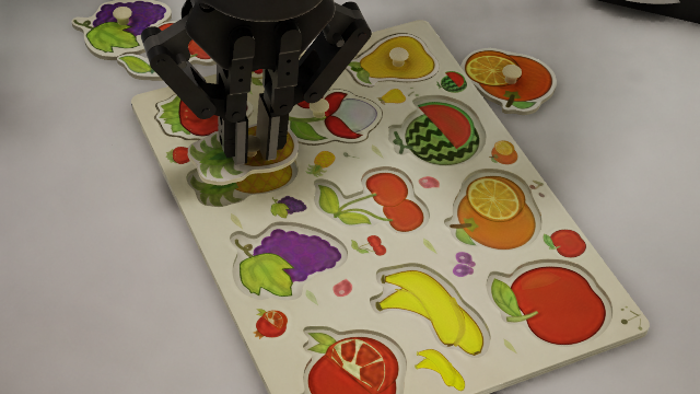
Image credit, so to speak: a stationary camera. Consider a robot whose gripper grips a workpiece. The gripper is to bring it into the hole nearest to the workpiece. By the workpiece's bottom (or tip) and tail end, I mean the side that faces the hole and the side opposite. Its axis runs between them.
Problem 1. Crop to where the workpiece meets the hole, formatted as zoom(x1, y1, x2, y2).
zoom(160, 60, 360, 260)
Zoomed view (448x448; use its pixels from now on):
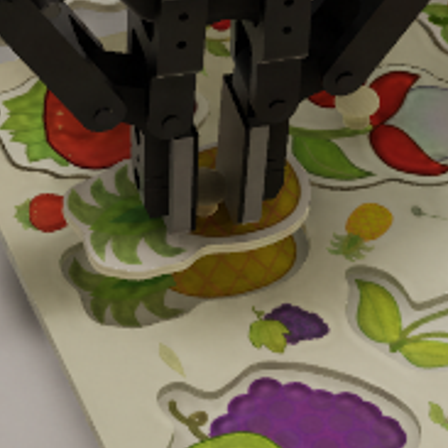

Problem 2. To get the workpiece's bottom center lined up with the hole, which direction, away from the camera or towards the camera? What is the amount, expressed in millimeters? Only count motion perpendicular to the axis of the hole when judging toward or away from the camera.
0 mm

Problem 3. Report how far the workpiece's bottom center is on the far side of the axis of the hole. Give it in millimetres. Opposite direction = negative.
0

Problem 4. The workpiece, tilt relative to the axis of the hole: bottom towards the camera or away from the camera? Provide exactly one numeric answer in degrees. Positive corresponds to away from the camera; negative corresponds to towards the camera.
5

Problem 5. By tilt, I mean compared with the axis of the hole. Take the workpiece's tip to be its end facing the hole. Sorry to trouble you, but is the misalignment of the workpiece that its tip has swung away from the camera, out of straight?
Yes

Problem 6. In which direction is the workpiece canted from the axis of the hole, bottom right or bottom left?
Left

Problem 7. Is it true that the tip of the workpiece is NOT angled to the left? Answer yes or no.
no
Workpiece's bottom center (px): (190, 207)
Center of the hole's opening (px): (189, 259)
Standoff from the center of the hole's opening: 20 mm
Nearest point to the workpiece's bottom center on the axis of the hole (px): (187, 208)
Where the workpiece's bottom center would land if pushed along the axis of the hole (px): (192, 258)
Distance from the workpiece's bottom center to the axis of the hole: 1 mm
